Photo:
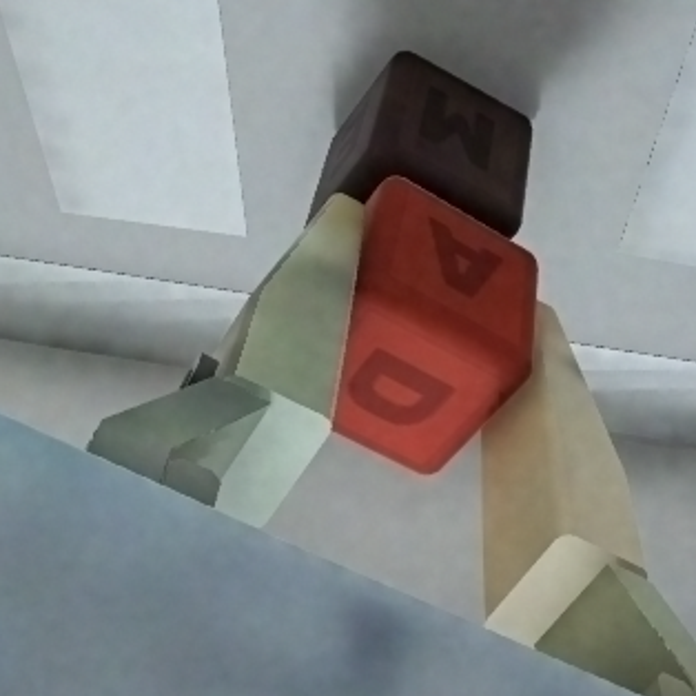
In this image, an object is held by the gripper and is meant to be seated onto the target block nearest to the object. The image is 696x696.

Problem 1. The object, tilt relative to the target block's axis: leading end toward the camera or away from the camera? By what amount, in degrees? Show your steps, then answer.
If it were straight, the object would be seen about 49° from end-on
It's seen about 38° from end-on
Its back end leans 49 - 38 = 11° toward the camera, so its leading end points away from the camera
Final answer: 11° away
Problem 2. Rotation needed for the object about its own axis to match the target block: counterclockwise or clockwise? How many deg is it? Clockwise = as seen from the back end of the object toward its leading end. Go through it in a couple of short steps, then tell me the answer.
Across its leading end, its midline runs from [348, 226] to [492, 307]
Matched to the target block, that would run from [348, 226] to [493, 306]
So it's rolled about 1° clockwise
Final answer: 1° counterclockwise
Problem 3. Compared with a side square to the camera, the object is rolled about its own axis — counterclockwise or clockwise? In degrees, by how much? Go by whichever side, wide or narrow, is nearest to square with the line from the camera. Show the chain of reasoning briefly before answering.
Across its leading end, its midline runs from [348, 226] to [492, 307]
Square to the camera, that would run from [338, 251] to [505, 283]
So it's rolled about 23° clockwise
Final answer: 23° clockwise
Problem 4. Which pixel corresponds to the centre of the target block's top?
[407, 241]
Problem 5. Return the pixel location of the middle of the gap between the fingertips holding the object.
[425, 285]
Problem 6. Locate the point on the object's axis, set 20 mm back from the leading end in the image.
[409, 335]
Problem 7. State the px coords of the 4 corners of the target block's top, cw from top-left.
[373, 155], [520, 232], [436, 314], [299, 249]
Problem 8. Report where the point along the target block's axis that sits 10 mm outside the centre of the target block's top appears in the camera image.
[399, 279]
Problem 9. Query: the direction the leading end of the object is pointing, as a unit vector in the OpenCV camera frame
[0.05, -0.58, 0.82]
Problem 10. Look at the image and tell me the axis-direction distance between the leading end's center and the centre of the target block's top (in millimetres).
6.3
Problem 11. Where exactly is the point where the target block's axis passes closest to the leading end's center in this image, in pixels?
[402, 264]
